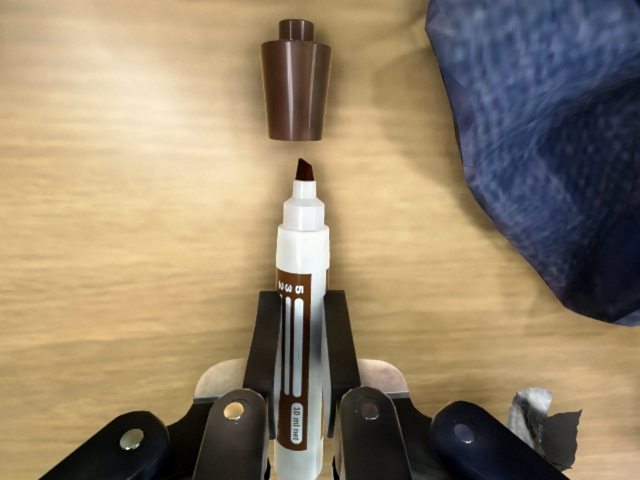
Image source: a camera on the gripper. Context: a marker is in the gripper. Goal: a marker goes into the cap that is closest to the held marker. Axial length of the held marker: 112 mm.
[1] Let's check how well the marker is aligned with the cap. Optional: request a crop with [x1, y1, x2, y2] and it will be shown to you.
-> [240, 100, 380, 240]
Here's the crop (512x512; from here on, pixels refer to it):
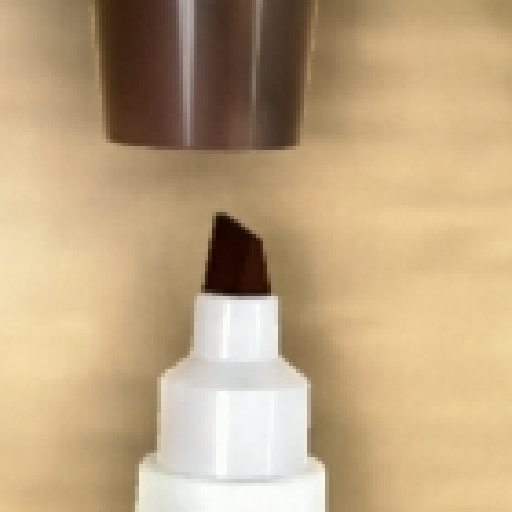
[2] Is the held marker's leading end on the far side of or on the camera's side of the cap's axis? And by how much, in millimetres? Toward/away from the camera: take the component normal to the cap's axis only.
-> Unclear from this view: probably between 7 mm to the camera's side and 8 mm to the far side. A closer look or another angle would help.
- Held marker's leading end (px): [234, 213]
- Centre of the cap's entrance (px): [203, 142]
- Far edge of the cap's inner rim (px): [204, 136]
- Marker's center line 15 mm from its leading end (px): [230, 396]
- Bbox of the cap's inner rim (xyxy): [113, 135, 292, 150]
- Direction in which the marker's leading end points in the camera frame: [0.03, -0.97, -0.25]
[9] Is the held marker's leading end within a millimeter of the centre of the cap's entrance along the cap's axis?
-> No
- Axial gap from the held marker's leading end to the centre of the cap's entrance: 6 mm
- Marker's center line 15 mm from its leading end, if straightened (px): [231, 392]
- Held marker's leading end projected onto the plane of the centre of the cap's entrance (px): [235, 141]
